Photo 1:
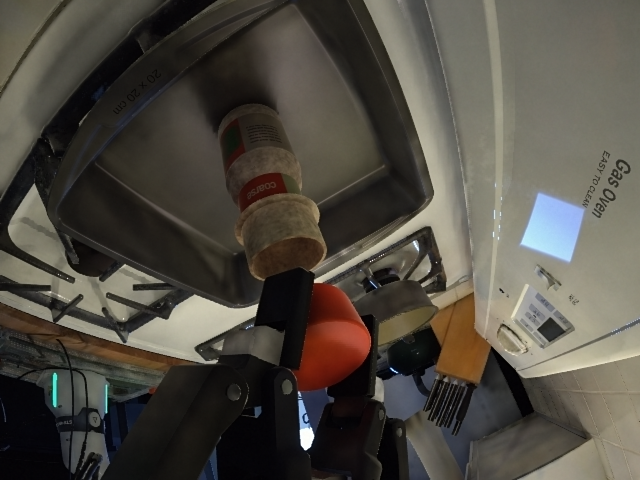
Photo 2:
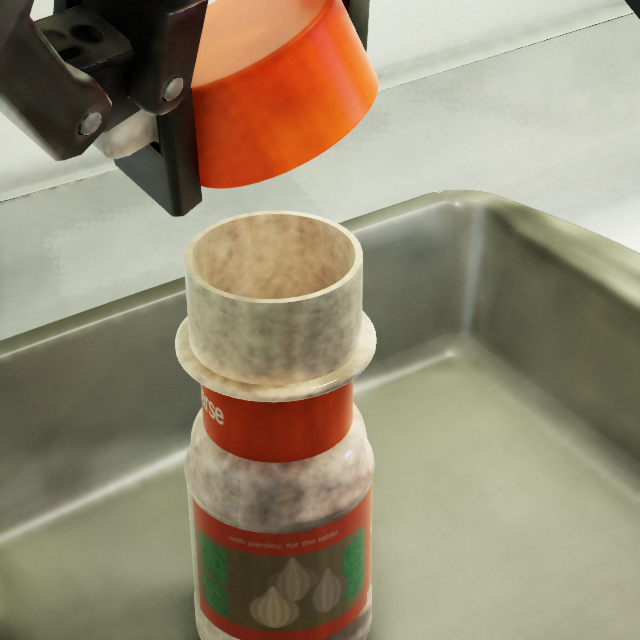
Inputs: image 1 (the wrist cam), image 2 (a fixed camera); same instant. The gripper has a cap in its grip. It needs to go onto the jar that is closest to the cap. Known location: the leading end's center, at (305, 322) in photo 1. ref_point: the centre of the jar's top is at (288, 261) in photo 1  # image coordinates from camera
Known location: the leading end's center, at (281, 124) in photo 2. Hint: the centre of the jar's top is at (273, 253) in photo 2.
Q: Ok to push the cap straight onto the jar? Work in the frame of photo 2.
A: No. Tilt the cap's back end 24° to the right, pivoting on its leading end. Move the cap 2 mm to the left and 1 mm away from the viewer. Then slide it straight on.

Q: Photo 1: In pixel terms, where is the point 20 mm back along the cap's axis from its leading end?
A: (318, 355)

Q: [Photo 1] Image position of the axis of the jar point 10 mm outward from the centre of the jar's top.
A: (293, 278)

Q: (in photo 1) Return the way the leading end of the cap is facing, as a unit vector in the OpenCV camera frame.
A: [-0.31, -0.48, 0.82]

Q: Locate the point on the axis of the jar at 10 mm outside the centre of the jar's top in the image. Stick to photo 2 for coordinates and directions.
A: (272, 213)

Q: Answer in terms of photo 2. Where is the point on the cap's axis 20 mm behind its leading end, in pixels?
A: (237, 41)

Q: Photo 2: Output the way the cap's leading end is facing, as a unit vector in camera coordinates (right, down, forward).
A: [0.41, 0.75, 0.52]

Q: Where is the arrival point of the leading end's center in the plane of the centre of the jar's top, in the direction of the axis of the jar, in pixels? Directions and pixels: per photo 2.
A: (284, 254)

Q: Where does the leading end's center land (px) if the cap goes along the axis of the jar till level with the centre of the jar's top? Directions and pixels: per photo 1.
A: (287, 263)
